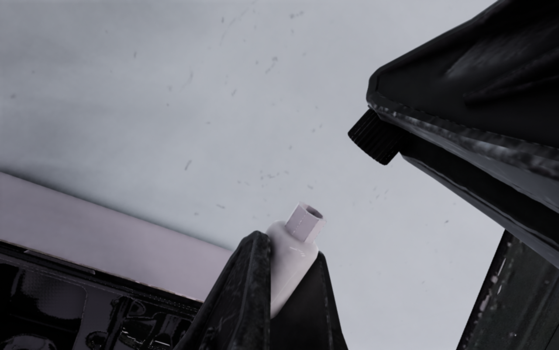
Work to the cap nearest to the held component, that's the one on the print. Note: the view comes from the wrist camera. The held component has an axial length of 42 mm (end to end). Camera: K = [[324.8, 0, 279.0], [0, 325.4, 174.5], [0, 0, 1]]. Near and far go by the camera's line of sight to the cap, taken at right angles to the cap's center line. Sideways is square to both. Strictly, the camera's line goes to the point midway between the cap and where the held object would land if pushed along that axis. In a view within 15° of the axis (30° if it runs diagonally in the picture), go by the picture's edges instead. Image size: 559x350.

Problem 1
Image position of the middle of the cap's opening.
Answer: x=366, y=149

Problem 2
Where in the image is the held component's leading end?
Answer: x=312, y=211

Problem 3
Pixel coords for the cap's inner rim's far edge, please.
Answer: x=368, y=147

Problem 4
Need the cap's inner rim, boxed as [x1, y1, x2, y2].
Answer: [349, 135, 382, 163]

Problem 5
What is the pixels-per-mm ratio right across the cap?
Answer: 3.2

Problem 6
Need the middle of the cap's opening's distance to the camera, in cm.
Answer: 10.7 cm

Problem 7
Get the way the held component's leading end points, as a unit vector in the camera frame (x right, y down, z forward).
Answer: [0.51, -0.83, -0.21]

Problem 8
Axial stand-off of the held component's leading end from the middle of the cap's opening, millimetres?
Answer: 27.7 mm

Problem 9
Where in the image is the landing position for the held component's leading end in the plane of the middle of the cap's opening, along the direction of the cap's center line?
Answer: x=367, y=150

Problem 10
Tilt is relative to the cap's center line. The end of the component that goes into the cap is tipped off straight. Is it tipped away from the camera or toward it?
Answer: away

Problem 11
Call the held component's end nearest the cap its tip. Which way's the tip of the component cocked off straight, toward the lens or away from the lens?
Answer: Away

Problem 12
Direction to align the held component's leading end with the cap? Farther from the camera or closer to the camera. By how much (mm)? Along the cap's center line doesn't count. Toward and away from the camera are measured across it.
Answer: Unclear from this view: probably between 2.0 mm closer and 9.0 mm farther. I'd look again from closer, or from another side.

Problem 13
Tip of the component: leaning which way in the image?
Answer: Left
